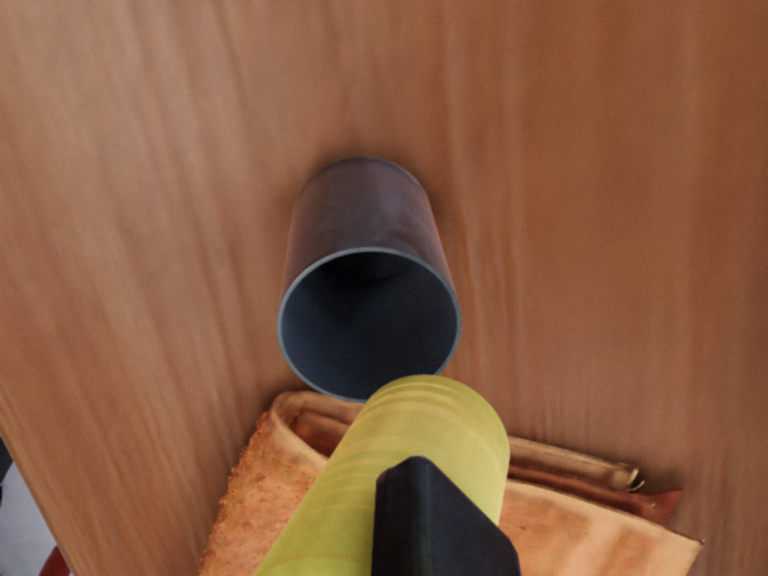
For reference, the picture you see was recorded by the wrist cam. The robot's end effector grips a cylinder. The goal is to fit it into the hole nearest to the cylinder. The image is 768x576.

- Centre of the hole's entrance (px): (369, 329)
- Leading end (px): (430, 447)
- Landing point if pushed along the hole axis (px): (411, 328)
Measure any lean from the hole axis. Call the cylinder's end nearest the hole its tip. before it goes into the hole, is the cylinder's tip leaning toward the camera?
no
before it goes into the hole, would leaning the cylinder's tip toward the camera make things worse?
no
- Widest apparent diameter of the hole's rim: 175 px
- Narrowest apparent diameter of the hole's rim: 146 px
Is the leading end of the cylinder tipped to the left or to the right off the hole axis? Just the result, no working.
Right
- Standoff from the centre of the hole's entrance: 41.0 mm
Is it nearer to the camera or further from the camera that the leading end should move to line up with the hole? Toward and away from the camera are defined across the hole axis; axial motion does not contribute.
Nearer
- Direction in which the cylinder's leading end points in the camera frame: [0.24, -0.26, 0.93]
